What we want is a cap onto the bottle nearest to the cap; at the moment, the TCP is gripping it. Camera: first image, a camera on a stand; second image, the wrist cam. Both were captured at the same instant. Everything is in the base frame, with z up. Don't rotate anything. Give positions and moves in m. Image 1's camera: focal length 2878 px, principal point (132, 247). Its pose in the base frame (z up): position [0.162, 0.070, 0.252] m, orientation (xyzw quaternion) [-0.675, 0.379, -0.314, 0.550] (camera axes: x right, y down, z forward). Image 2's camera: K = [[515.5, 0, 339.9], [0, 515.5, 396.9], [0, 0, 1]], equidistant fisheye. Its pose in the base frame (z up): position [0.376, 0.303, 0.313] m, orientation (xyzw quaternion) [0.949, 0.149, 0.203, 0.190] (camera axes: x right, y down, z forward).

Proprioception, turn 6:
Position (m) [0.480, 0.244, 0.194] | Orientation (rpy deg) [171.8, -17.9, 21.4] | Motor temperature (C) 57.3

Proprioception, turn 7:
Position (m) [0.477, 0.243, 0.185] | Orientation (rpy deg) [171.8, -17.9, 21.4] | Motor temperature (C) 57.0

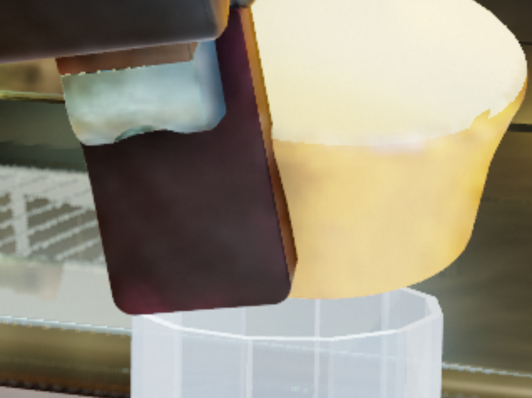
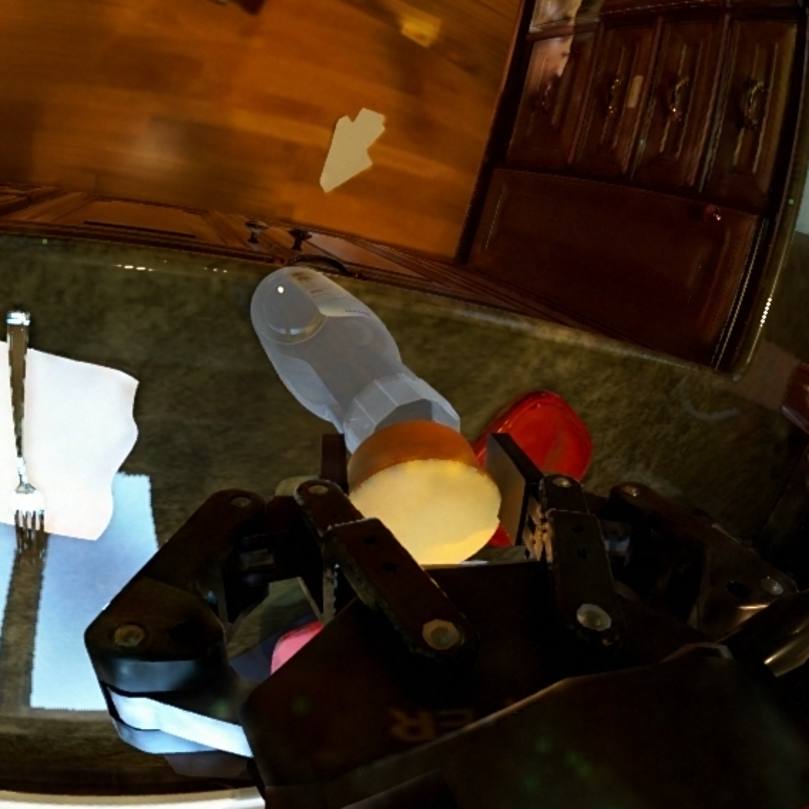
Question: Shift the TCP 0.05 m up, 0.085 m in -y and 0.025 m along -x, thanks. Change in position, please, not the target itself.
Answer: [-0.025, -0.085, 0.050]
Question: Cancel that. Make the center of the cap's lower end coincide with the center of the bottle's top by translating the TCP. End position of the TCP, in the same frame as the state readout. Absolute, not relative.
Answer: [0.483, 0.248, 0.171]
